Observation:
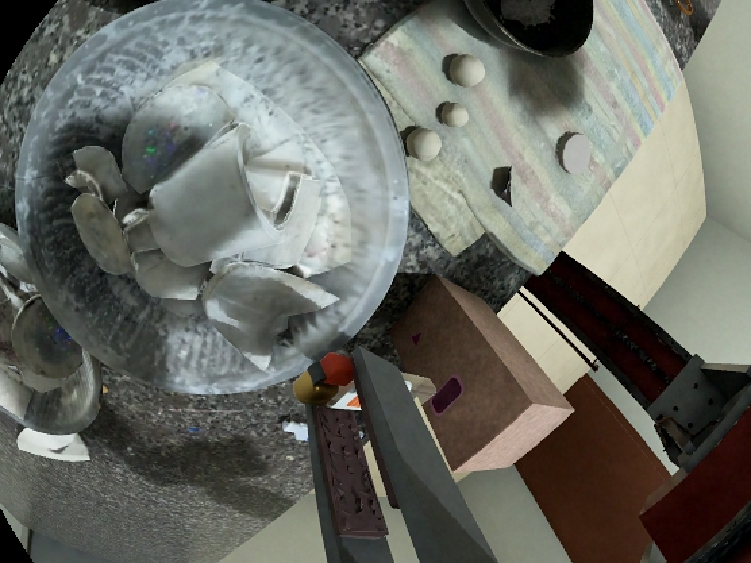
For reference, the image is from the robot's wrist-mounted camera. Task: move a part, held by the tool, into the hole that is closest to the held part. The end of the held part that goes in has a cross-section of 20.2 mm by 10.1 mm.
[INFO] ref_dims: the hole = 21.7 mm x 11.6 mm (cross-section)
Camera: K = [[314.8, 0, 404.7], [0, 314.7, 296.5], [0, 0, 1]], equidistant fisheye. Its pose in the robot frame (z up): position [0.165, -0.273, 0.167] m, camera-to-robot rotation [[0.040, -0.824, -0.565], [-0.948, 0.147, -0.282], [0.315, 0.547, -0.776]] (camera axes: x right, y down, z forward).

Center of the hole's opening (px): (446, 395)
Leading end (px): (420, 396)
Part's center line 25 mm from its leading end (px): (392, 392)
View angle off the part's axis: 30 deg
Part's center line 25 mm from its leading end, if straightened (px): (380, 387)
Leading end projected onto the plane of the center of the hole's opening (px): (445, 400)

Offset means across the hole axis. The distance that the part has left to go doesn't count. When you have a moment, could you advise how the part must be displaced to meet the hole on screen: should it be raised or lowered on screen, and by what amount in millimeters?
Raised, 2.6 mm

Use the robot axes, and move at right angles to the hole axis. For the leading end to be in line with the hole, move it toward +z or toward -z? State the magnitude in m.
0.0021 m -z

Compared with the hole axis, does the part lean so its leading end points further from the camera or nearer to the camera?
Further

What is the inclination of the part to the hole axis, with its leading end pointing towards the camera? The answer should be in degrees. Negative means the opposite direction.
-18

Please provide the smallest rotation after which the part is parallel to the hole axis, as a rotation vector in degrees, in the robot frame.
[-12, 8, 11]

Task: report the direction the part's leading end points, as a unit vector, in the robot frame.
[-0.69, -0.68, -0.26]

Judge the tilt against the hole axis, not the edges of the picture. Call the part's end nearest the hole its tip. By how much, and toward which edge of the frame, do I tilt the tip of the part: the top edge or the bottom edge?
2° toward the bottom edge

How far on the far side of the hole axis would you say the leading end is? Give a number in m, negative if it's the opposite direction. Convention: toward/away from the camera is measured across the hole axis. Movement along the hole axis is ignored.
-0.0005

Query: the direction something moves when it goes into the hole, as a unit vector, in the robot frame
[-0.56, -0.83, 0.00]
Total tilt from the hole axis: 18 deg
